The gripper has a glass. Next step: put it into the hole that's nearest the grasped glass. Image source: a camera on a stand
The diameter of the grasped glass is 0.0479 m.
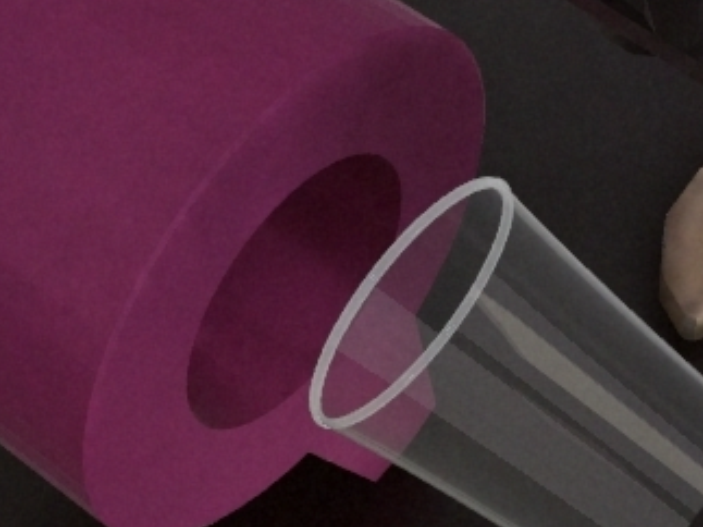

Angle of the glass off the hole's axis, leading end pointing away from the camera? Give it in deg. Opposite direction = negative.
-4

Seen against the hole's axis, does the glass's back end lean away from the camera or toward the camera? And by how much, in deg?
4 degrees away

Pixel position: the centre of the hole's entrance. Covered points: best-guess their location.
(297, 294)

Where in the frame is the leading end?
(409, 302)

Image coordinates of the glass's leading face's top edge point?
(502, 179)

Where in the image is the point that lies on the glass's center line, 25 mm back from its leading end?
(532, 395)

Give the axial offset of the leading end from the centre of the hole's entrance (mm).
16.7

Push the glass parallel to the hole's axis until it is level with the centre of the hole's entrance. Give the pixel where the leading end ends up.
(329, 247)

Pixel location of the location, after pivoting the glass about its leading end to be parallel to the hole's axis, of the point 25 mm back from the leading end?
(534, 387)
